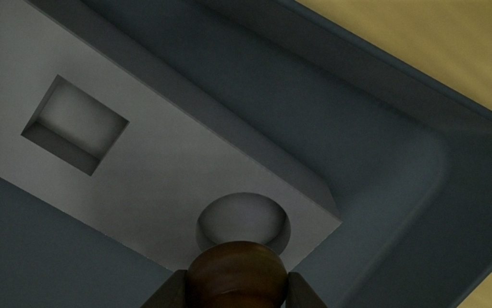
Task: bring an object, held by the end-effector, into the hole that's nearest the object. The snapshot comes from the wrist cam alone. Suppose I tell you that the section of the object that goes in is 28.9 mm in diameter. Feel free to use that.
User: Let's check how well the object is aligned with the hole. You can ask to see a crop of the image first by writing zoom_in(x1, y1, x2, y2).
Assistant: zoom_in(140, 88, 360, 308)
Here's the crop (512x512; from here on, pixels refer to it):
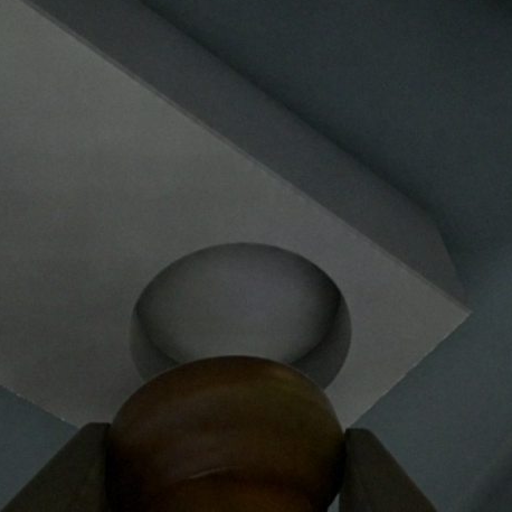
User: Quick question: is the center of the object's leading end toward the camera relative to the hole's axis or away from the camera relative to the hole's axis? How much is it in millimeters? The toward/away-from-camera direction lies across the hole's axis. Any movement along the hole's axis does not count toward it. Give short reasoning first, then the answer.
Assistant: Leading end at (222, 435), hole at (240, 337)
Gap along the axis ≈ 18.8 mm
Pushed straight in, it lands at (219, 338)
Its miss has a component of 0.1 px away from the camera
Scale that way ≈ 5.77 px/mm
Offset = 0.1 / 5.77 = 0.0 mm
=> 0.0 mm
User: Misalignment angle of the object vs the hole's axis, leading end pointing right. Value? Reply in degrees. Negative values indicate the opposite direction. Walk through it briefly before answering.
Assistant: Leading end at (222, 435)
10 mm back along its center line: (231, 505)
If it were straight, that would be at (223, 498)
The difference has a component of 6.9 px right
At about 8.86 px/mm, that's 6.9 / 8.86 = 0.8 mm
Its tail end leans asin(0.8 / 10) = 5° that way, so its leading end points left
=> -5
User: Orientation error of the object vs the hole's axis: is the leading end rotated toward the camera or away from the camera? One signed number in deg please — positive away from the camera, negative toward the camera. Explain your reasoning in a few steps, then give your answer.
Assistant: Leading end at (222, 435)
10 mm back along its center line: (231, 505)
If it were straight, that would be at (223, 498)
The difference has a component of 7.5 px away from the camera
At about 6.46 px/mm, that's 7.5 / 6.46 = 1.2 mm
Its tail end leans asin(1.2 / 10) = 7° that way, so its leading end points toward the camera
=> -7
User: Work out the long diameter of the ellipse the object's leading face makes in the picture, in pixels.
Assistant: 231 px
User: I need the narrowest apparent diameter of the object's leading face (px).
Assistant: 155 px
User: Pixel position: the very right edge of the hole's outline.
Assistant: (351, 332)
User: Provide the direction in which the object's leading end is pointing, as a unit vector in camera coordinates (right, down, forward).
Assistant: [-0.12, -0.55, 0.83]
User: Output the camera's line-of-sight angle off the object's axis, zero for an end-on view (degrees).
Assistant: 50°
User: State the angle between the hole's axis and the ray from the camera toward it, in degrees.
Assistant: 38°
